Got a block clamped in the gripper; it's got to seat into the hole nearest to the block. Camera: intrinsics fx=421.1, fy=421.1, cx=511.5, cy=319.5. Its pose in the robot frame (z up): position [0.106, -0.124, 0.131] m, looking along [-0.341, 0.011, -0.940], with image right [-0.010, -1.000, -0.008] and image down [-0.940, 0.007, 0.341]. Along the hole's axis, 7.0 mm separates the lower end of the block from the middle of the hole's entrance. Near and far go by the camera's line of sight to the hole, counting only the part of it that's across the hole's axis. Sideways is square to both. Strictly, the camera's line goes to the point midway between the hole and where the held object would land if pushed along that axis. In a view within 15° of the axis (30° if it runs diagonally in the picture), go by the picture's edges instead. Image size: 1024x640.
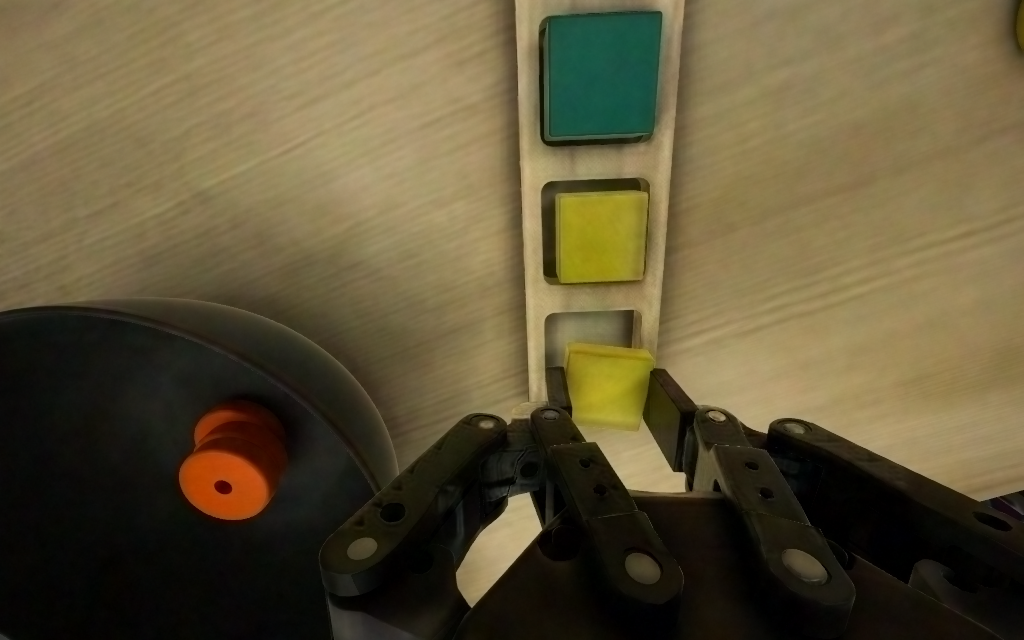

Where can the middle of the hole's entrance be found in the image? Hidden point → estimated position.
(592, 355)
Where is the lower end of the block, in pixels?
(600, 380)
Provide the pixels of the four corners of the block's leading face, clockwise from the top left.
(566, 340), (648, 349), (632, 417), (555, 409)
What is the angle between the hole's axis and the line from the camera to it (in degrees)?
27°
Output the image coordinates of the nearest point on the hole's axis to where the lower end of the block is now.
(595, 363)
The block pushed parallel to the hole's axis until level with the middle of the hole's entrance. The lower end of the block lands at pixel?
(597, 372)
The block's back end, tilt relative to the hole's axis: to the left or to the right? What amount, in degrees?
Left, 2°
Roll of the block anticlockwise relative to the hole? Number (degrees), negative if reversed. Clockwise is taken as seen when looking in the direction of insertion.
-8
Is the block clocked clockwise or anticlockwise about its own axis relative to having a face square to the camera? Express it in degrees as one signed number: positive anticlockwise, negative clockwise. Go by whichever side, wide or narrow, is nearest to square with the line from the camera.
-26
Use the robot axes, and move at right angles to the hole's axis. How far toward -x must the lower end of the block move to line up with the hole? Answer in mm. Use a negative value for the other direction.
-7.9
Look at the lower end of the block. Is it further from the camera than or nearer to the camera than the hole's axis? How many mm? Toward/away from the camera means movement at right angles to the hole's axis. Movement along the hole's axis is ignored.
Further, 8.4 mm
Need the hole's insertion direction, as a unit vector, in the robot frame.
[0.00, 0.00, -1.00]
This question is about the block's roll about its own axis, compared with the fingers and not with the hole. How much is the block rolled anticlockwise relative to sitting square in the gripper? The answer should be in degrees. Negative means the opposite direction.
-6
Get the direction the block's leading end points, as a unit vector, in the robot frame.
[0.01, -0.03, -1.00]
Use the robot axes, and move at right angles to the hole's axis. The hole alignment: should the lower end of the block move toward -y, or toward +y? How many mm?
+y, 2.8 mm
